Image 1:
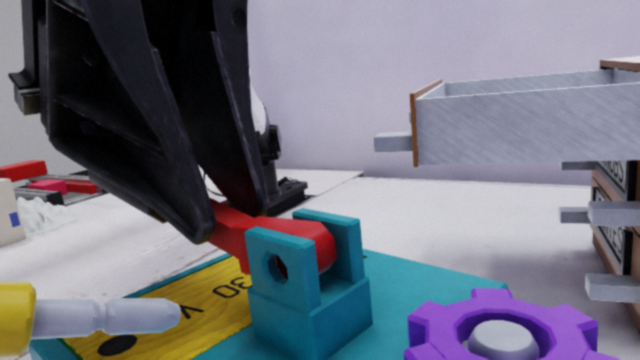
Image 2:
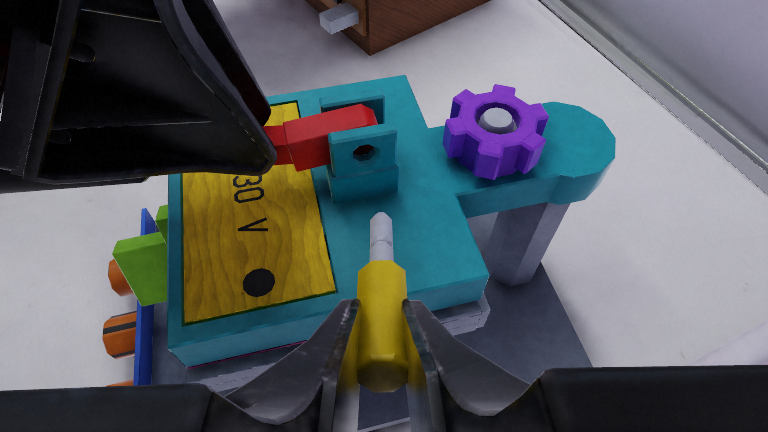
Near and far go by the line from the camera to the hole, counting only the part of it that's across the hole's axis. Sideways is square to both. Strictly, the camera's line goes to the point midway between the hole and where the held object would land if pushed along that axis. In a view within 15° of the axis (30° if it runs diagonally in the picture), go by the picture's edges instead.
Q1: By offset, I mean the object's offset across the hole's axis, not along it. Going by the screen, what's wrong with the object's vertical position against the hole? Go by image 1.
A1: It's high
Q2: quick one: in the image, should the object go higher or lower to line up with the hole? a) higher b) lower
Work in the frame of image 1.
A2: b
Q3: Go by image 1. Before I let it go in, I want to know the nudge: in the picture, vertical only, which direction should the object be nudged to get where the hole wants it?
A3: Down
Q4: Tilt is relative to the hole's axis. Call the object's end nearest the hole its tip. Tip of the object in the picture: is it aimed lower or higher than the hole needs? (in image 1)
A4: lower
